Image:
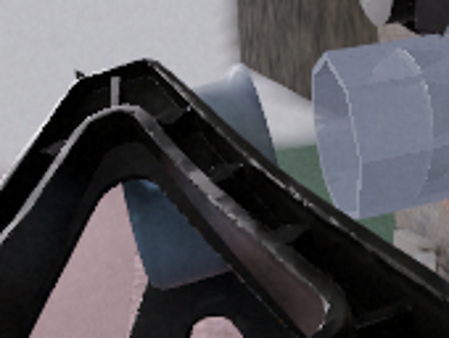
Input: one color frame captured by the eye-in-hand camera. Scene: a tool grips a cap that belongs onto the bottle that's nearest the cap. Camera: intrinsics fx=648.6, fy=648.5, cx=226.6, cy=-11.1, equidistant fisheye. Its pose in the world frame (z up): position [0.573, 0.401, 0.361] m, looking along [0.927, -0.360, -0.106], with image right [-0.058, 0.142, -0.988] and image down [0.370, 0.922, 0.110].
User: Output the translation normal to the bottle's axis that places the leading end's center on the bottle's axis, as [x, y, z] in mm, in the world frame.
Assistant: [-2.3, -2.0, 0.0]
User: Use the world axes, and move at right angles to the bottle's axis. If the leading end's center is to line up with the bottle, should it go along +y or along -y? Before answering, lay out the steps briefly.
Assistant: Move down in the image ≈ -2.2 mm, along [0.11, 0.99, 0.00]
Move farther from the camera ≈ -2.1 mm, along [0.99, -0.11, 0.00]
y: -2.2 × 0.99 + -2.1 × -0.11 = -1.9 mm
So: -y
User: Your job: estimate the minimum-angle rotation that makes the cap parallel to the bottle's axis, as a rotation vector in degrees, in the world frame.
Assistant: [5, -1, 0]
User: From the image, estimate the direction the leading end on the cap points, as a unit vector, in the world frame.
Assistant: [-0.02, -0.09, -1.00]
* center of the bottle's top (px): [333, 138]
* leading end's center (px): [263, 163]
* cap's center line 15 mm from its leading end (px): [170, 184]
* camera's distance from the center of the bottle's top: 10.5 cm
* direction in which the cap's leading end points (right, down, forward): [0.97, -0.20, 0.12]
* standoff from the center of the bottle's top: 11.4 mm
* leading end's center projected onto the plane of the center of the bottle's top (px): [332, 152]
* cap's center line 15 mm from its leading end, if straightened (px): [169, 175]
